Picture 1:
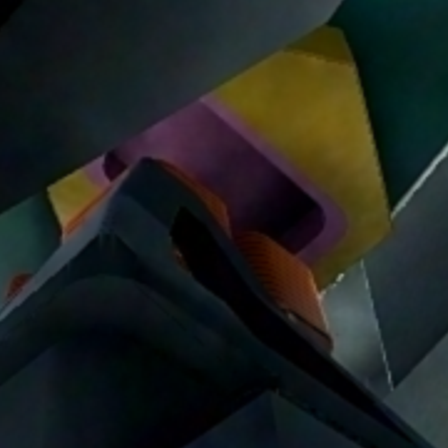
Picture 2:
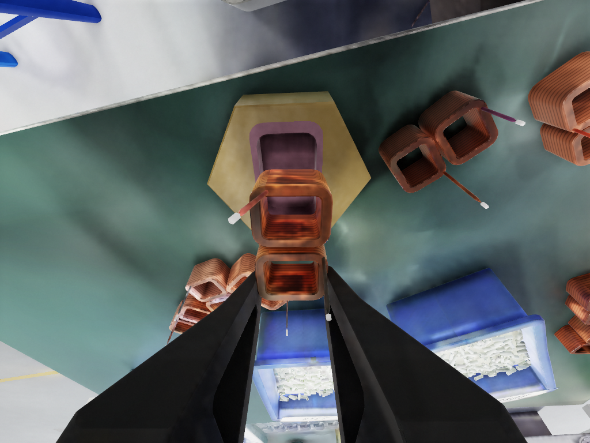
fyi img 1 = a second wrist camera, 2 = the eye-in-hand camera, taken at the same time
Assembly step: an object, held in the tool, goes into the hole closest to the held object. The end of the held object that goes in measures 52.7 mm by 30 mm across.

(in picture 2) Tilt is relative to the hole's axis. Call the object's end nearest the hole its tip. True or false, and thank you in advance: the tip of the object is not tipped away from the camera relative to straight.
False
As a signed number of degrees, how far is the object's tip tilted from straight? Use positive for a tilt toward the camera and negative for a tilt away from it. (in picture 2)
-11°
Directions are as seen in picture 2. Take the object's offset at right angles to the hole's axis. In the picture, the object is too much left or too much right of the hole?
Too much right
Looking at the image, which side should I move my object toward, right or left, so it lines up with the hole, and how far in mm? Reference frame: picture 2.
Left, 2.0 mm
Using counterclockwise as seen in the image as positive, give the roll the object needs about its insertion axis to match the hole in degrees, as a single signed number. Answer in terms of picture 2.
2
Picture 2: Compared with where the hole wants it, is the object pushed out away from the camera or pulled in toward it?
Pushed out
